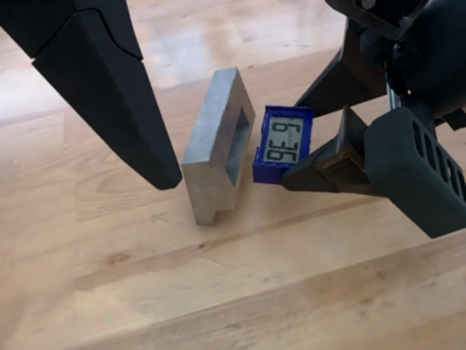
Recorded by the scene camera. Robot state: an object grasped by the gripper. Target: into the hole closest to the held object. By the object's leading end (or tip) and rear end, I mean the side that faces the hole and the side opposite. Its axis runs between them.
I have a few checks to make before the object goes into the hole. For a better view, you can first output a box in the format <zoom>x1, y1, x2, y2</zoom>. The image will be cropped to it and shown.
<zoom>170, 110, 340, 280</zoom>
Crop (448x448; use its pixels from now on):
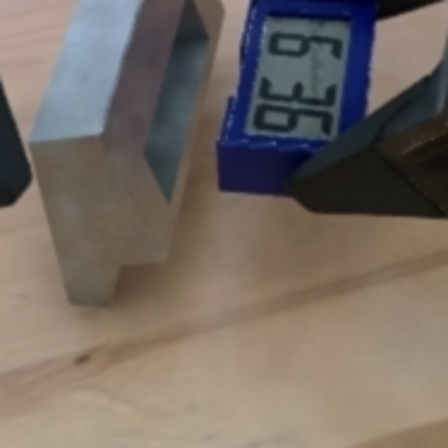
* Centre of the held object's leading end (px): [234, 83]
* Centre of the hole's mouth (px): [179, 92]
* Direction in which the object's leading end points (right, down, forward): [-0.98, -0.08, 0.18]
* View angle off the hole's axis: 69°
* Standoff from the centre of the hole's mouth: 16 mm
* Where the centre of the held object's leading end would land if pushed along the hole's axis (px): [176, 91]
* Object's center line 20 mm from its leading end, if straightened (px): [309, 73]
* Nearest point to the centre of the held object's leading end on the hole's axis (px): [236, 84]
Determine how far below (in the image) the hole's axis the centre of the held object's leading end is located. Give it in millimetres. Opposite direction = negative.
0
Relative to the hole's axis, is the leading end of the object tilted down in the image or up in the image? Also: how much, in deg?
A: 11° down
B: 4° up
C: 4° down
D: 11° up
D
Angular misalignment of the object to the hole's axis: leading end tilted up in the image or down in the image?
Up
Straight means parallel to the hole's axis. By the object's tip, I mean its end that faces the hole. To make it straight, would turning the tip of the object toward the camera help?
No
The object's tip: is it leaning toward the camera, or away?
toward
